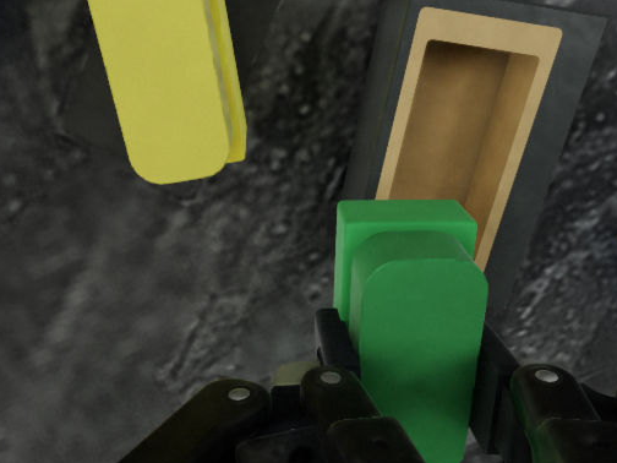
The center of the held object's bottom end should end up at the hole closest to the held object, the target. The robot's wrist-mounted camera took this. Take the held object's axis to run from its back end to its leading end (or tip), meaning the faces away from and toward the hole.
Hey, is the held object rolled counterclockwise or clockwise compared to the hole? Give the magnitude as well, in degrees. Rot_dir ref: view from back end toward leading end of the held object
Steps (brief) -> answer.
Across its leading end, its midline runs from (333, 307) to (445, 307)
Matched to the hole, that would run from (334, 300) to (443, 315)
So it's rolled about 9° counterclockwise
Answer: Counterclockwise, 9 degrees

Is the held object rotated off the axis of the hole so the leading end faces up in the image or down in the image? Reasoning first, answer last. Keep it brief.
Leading end at (389, 307)
30 mm back along its center line: (411, 365)
If it were straight, that would be at (412, 368)
The difference has a component of 3.7 px up in the image
At about 3.56 px/mm, that's 3.7 / 3.56 = 1.0 mm
Its back end leans asin(1.0 / 30) = 2° that way, so its leading end points down in the image
Answer: Down

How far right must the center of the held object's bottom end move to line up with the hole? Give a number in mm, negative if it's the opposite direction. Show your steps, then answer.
Leading end at (389, 307), hole at (452, 160)
Gap along the axis ≈ 27.4 mm
Pushed straight in, it lands at (373, 266)
Its miss has a component of 67.8 px left
Scale that way ≈ 3.26 px/mm
Offset = 67.8 / 3.26 = 20.8 mm
Answer: 20.8

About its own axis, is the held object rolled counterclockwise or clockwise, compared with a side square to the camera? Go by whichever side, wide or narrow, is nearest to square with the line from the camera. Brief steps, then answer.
Across its leading end, its midline runs from (333, 307) to (445, 307)
Square to the camera, that would run from (336, 326) to (443, 287)
So it's rolled about 23° clockwise
Answer: Clockwise

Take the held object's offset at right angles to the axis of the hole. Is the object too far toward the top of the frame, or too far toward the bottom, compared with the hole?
Too far toward the bottom

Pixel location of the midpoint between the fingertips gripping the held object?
(392, 339)

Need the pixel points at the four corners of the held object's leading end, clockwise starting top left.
(337, 200), (458, 199), (434, 401), (329, 401)

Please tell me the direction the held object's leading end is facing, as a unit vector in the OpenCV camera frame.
[0.01, -0.40, 0.92]

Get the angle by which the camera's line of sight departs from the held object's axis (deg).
29 degrees
